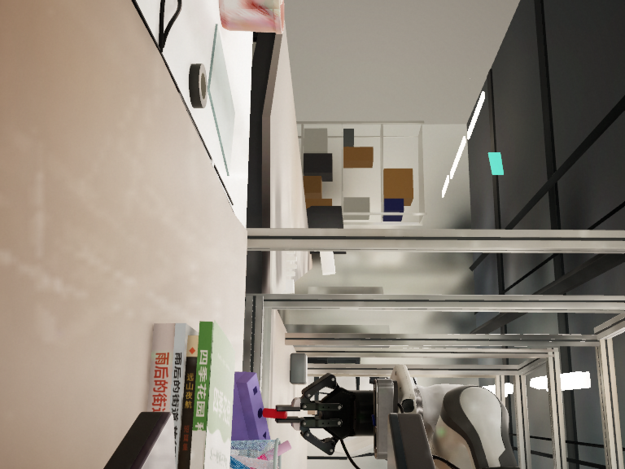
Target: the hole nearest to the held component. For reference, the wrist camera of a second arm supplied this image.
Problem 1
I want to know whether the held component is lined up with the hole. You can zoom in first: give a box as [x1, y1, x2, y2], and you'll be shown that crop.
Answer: [220, 369, 320, 469]
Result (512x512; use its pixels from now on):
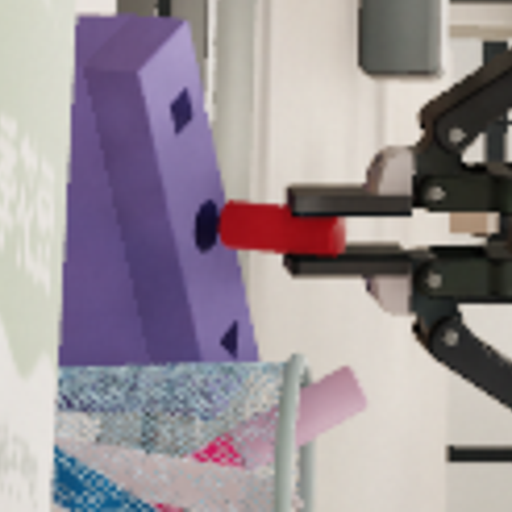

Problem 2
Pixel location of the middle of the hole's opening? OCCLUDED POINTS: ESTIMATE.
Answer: (206, 226)

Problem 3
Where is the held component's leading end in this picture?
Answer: (225, 223)

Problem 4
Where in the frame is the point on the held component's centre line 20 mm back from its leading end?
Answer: (283, 229)

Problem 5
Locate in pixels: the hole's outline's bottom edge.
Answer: (203, 253)

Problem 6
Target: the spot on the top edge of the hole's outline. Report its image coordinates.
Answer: (210, 199)

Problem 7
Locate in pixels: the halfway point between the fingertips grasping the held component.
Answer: (290, 231)

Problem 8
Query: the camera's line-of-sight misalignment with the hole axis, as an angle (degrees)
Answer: 60

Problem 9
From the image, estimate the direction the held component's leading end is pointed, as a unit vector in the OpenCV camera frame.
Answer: [-0.95, 0.00, 0.32]

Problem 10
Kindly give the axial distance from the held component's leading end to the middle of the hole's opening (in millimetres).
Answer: 6

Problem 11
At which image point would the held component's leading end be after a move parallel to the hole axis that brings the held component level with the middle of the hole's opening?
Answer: (210, 221)

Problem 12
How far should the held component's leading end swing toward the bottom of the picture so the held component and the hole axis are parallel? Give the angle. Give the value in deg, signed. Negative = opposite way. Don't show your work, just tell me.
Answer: -2

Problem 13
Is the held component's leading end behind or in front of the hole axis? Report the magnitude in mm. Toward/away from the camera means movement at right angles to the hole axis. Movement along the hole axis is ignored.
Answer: Unclear from this view: probably between 4 mm in front and 8 mm behind. I'd look again from closer, or from another side.
